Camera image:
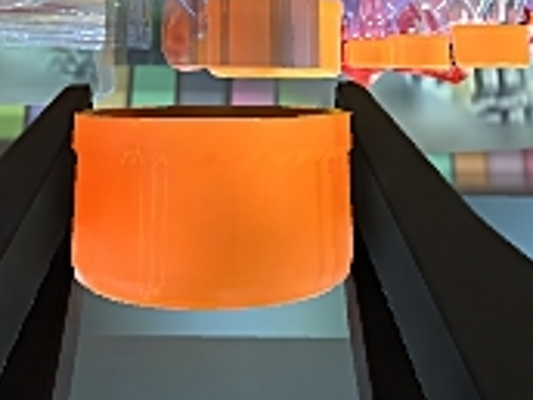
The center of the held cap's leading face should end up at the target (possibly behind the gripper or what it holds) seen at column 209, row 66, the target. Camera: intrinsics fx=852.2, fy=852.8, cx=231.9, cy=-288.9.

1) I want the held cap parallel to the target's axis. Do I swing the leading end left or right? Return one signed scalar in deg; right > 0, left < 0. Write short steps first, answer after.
Leading end at [213, 111]
10 mm back along its center line: [212, 211]
If it were straight, that would be at [211, 211]
The difference has a component of 1.4 px right
At about 9.06 px/mm, that's 1.4 / 9.06 = 0.2 mm
Its rear end leans asin(0.2 / 10) = 1° that way, so its leading end points left
Answer: 1
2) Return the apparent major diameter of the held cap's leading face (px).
277
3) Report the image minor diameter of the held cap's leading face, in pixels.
15
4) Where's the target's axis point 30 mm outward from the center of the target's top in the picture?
[203, 374]
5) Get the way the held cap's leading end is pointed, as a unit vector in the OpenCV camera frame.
[0.00, -0.92, 0.38]
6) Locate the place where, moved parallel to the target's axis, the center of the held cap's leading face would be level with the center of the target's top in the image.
[214, 66]
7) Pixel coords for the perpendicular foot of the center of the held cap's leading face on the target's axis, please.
[209, 110]
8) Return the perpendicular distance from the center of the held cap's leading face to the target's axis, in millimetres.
2.1
